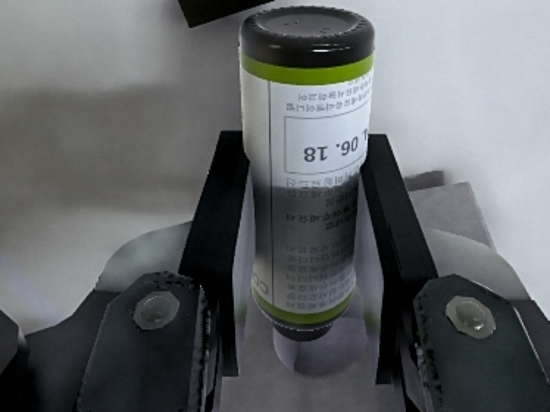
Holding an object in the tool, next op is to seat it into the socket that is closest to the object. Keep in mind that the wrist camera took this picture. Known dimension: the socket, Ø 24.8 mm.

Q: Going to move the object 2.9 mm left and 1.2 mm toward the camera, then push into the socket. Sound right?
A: Not yet. That move goes the wrong way. Swing the object's back end 17.7° left and 7.0° away from the camera, pivoting on its leading end. Move the object 2.9 mm right and 1.2 mm toward the camera. Then guide it straight in.
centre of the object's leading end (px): (302, 308)
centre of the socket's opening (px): (322, 321)
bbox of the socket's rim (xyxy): [273, 277, 373, 377]
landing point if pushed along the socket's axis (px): (309, 324)
